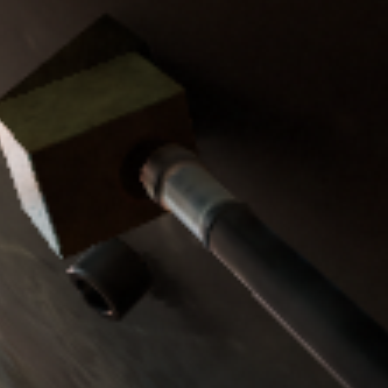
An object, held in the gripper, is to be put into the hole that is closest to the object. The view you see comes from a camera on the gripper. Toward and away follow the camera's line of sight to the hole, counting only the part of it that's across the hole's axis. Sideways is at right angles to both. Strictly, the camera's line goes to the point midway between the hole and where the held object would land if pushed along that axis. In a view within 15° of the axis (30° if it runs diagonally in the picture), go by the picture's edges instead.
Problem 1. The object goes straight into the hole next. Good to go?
No. Move the object 2 mm down in the image and 2 mm away from the camera. Then guide it straight in.
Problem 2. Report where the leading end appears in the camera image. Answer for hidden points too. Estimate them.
(166, 169)
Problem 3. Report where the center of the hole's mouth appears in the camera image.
(150, 169)
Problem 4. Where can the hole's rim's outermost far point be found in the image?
(170, 188)
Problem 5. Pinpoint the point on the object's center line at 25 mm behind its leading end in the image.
(218, 218)
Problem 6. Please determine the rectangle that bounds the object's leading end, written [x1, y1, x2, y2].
[139, 142, 192, 195]
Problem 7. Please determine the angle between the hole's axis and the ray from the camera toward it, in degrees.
35
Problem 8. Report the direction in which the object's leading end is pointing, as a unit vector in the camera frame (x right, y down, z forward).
[-0.45, -0.46, 0.77]
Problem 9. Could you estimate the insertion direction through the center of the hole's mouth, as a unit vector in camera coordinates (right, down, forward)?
[-0.45, -0.46, 0.76]
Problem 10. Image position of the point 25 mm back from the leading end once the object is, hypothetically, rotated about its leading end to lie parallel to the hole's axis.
(218, 218)
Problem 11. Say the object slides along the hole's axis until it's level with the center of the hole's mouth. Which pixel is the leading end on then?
(153, 157)
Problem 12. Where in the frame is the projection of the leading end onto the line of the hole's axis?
(163, 181)
